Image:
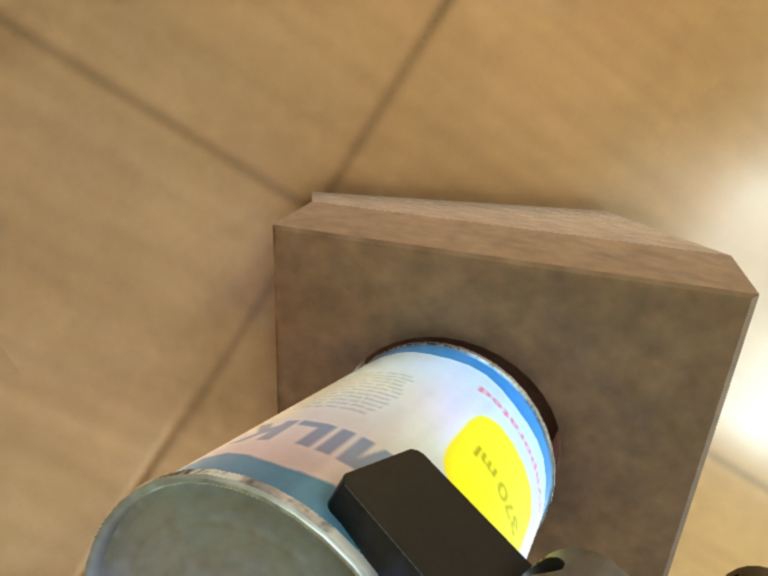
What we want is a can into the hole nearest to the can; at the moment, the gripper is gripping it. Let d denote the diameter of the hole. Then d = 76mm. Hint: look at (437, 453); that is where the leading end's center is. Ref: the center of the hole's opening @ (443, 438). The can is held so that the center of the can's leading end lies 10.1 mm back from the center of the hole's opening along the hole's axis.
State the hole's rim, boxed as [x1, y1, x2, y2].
[337, 337, 560, 529]
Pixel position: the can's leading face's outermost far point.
(402, 545)
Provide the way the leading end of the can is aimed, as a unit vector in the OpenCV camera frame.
[0.42, -0.14, 0.90]
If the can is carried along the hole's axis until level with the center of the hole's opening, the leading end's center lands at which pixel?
(443, 435)
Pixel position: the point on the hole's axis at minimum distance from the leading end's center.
(437, 457)
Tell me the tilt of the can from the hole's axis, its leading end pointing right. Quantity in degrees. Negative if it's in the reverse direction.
11
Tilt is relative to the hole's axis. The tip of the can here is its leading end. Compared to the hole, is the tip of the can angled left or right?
Right.
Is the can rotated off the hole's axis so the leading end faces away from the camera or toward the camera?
Away
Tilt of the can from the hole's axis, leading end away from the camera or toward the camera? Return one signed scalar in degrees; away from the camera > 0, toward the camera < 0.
10
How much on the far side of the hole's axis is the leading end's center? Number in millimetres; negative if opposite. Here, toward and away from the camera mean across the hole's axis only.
-1.3
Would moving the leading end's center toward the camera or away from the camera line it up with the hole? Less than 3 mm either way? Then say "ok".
ok
